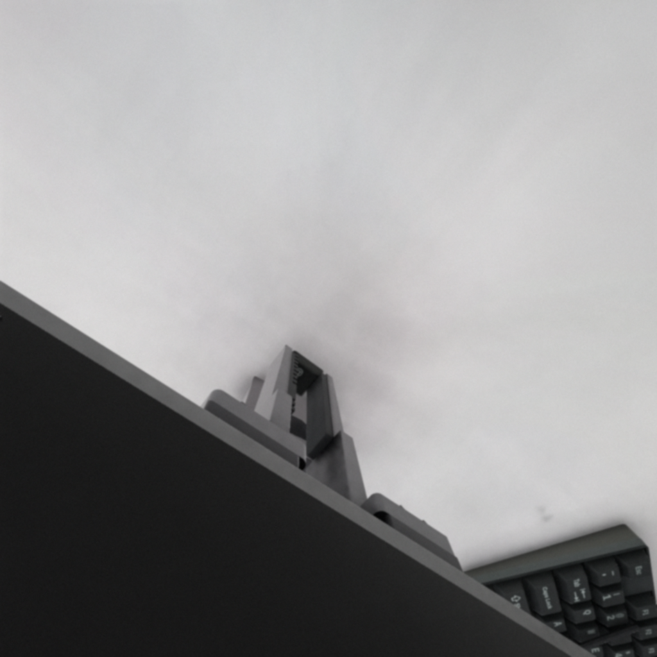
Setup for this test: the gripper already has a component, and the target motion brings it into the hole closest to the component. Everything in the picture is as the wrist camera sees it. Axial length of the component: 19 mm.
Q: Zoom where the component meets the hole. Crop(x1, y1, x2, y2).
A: crop(180, 300, 340, 460)
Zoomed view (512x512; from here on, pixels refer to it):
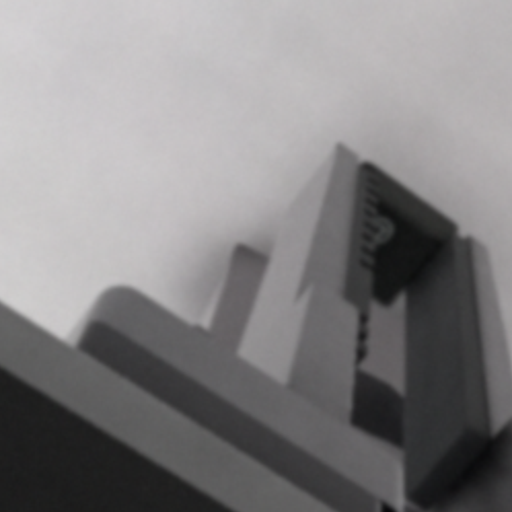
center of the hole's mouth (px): (368, 402)
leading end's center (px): (339, 282)
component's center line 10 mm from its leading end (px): (378, 236)
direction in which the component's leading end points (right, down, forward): [-0.63, 0.73, 0.28]
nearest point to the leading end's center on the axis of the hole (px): (425, 311)
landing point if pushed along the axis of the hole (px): (282, 377)
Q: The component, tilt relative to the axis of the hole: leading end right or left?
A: left
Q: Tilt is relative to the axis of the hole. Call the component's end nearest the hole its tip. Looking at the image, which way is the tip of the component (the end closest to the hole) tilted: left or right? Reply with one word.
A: left
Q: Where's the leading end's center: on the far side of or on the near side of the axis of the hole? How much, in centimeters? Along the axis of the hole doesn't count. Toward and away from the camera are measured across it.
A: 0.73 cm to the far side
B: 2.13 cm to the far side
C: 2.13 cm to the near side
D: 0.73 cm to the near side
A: D
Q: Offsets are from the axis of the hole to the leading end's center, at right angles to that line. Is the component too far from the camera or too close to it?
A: Too close to the camera, by 7.3 mm.
